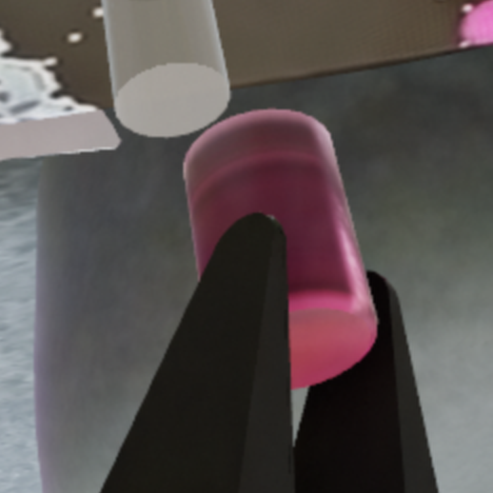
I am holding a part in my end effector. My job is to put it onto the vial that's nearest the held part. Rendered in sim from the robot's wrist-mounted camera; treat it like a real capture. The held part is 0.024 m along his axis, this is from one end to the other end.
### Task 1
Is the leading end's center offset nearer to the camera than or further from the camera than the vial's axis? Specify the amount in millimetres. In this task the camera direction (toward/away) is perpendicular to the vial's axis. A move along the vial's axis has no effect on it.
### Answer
Further, 9.1 mm
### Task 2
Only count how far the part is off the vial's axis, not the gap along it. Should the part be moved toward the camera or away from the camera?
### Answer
toward the camera
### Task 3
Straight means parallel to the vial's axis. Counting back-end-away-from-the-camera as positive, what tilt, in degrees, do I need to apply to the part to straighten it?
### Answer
2 degrees
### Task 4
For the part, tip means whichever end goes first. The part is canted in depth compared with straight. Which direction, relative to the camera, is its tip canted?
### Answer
Away from the camera
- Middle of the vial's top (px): [172, 101]
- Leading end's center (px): [258, 158]
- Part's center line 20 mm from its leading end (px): [290, 318]
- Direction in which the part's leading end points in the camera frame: [-0.18, -0.66, 0.73]
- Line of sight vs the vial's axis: 52°
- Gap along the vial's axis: 3.2 mm
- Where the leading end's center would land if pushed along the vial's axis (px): [253, 135]
